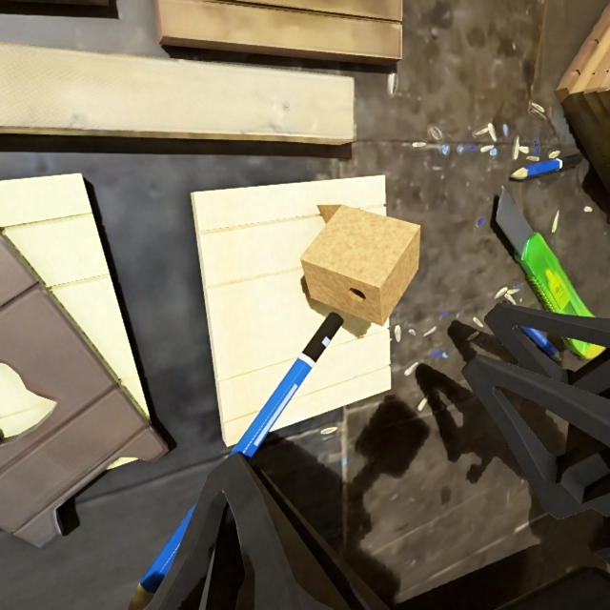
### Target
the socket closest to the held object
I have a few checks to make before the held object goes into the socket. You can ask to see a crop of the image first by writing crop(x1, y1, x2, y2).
crop(290, 270, 400, 380)
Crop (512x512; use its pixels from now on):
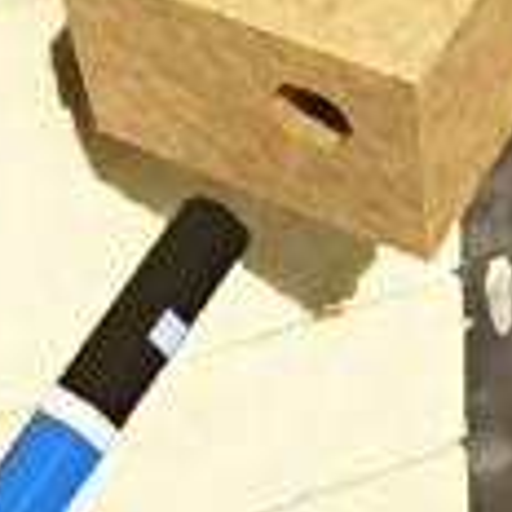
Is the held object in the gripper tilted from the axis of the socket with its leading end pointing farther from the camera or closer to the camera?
closer
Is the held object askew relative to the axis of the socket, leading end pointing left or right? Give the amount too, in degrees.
0°
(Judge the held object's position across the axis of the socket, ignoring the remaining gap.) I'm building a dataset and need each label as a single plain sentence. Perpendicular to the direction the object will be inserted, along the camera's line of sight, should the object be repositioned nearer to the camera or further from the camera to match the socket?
It should be repositioned nearer to the camera.
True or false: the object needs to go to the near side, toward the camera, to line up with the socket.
True
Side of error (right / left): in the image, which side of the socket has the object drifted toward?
Left
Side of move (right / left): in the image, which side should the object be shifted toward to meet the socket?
Right
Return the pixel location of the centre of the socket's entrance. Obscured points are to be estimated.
(310, 116)
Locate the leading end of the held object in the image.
(223, 210)
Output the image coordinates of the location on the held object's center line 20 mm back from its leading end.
(102, 384)
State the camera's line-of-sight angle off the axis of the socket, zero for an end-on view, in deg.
60
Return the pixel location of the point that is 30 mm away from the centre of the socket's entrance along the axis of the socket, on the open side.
(142, 365)
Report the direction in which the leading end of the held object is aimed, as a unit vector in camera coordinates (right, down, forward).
[0.56, -0.77, 0.31]
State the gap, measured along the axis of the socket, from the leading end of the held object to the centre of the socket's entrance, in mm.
11.6
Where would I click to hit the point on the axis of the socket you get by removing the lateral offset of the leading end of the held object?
(248, 208)
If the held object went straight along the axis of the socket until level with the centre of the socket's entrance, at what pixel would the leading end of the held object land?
(284, 121)
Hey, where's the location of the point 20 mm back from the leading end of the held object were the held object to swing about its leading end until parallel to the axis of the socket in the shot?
(108, 378)
